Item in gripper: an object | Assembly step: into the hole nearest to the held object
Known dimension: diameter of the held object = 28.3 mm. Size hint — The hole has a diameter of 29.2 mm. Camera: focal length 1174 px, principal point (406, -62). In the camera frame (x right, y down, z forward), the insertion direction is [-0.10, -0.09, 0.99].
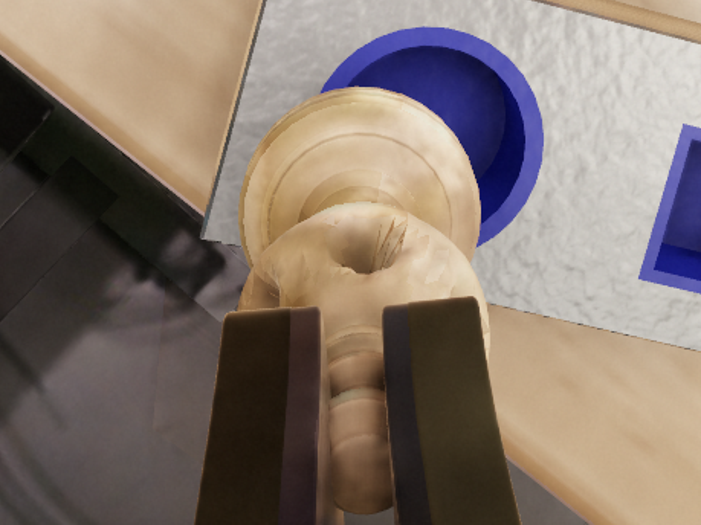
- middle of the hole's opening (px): (426, 144)
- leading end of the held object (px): (359, 200)
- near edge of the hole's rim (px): (396, 50)
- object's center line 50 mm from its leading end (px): (357, 361)
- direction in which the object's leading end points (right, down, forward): [-0.04, -0.03, 1.00]
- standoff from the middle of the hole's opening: 27.1 mm
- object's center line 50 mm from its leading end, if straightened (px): (397, 396)
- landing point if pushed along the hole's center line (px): (348, 142)
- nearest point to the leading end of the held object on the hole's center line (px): (452, 203)
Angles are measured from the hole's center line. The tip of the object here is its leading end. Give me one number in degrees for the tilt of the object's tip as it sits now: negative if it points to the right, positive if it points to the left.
-2°
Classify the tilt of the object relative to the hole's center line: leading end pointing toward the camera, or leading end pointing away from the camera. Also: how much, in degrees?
away, 4°
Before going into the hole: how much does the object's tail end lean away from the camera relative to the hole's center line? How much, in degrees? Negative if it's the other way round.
-4
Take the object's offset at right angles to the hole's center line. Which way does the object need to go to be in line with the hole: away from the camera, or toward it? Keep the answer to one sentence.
It needs to go away from the camera.
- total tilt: 5°
